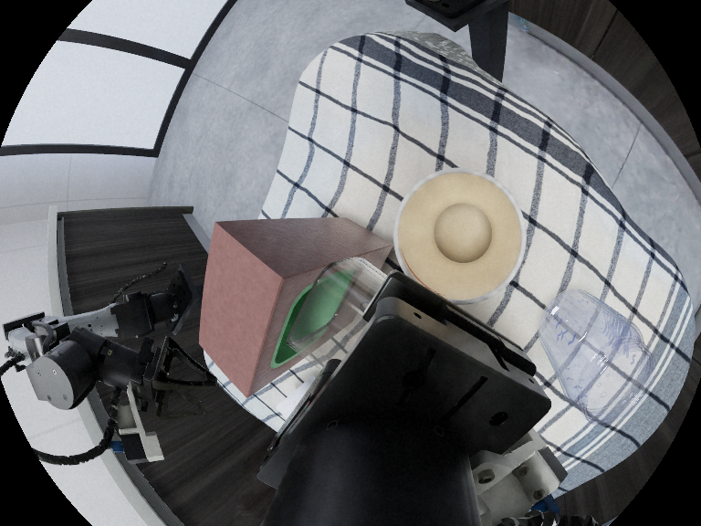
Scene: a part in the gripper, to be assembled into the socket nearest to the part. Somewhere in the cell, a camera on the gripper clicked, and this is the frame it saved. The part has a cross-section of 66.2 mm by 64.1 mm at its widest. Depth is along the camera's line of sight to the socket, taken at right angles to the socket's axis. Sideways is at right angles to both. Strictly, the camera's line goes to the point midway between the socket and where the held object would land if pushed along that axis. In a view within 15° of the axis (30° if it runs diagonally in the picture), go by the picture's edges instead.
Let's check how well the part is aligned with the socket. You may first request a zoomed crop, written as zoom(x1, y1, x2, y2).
zoom(230, 140, 480, 390)
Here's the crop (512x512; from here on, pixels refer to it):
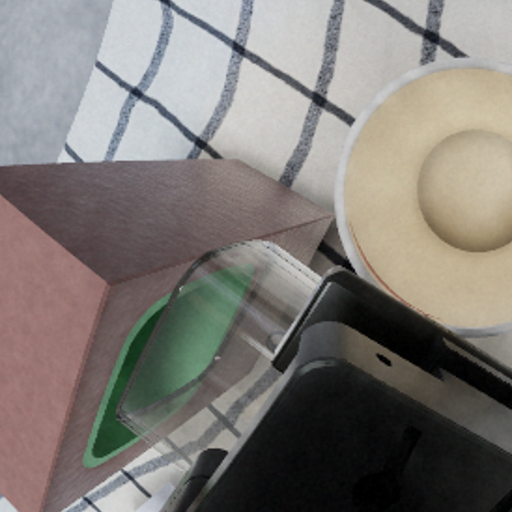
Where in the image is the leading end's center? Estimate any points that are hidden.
(200, 328)
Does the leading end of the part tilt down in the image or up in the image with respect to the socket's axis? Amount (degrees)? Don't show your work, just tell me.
1° up
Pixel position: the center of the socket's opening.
(173, 365)
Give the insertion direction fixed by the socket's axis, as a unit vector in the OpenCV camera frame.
[-0.80, -0.51, 0.32]
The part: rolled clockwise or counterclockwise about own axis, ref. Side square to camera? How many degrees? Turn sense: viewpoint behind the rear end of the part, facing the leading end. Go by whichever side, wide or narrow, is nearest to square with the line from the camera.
26° counterclockwise
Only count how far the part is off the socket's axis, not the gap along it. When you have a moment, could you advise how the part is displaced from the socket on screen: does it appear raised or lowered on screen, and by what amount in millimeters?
Raised, 15.4 mm
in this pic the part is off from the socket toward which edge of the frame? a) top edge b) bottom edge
a
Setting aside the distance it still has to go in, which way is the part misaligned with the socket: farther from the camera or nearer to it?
Nearer
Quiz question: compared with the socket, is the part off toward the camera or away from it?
Toward it
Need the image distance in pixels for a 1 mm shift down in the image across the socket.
2.9
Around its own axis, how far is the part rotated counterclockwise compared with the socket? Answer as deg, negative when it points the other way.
-7
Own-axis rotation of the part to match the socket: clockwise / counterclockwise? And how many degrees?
7° counterclockwise
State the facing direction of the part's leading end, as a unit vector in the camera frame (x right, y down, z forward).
[-0.79, -0.53, 0.32]
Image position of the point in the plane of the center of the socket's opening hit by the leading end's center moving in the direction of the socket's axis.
(192, 322)
